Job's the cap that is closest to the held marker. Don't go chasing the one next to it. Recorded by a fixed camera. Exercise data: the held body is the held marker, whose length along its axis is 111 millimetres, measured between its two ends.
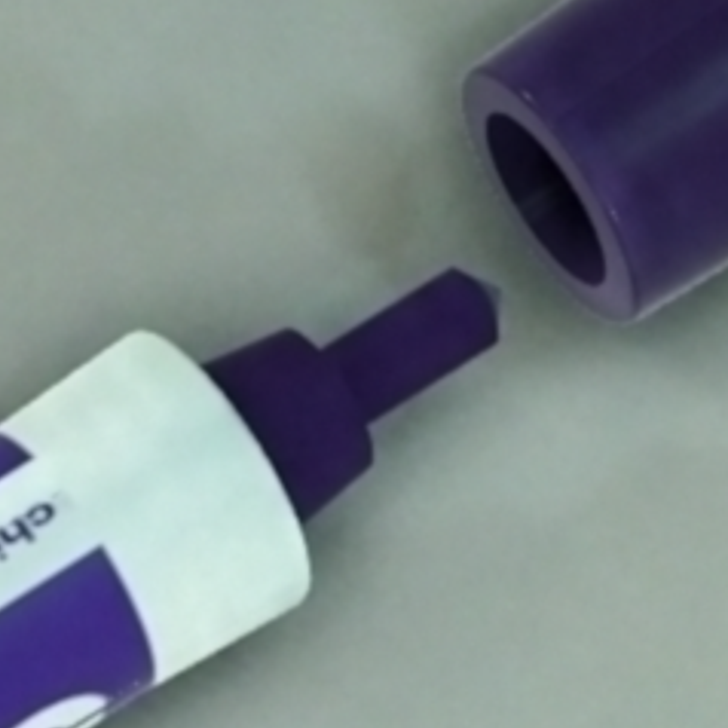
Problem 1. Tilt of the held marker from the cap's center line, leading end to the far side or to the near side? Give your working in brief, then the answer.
If it were straight, the held marker would be seen about 74° from end-on
It's seen about 70° from end-on
Its rear end leans 74 - 70 = 4° to the near side, so its leading end points to the far side
Answer: Far side

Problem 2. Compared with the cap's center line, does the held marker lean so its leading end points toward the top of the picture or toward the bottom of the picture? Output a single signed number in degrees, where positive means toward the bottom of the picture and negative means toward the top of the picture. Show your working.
Leading end at (500, 288)
30 mm back along its center line: (54, 570)
If it were straight, that would be at (54, 584)
The difference has a component of 11.7 px toward the top of the picture
At about 18.68 px/mm, that's 11.7 / 18.68 = 0.6 mm
Its rear end leans asin(0.6 / 30) = 1° that way, so its leading end points toward the bottom of the picture
Answer: 1

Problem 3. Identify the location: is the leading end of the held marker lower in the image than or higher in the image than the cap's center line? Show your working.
Leading end at (500, 288), cap at (545, 199)
Gap along the axis ≈ 4.9 mm
Pushed straight in, it lands at (571, 241)
Its miss has a component of 49.1 px toward the bottom of the picture
Scale that way ≈ 18.17 px/mm
Offset = 49.1 / 18.17 = 2.7 mm
Answer: Lower

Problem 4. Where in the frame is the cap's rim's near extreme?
(570, 182)

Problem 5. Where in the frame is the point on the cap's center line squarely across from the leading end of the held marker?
(474, 246)
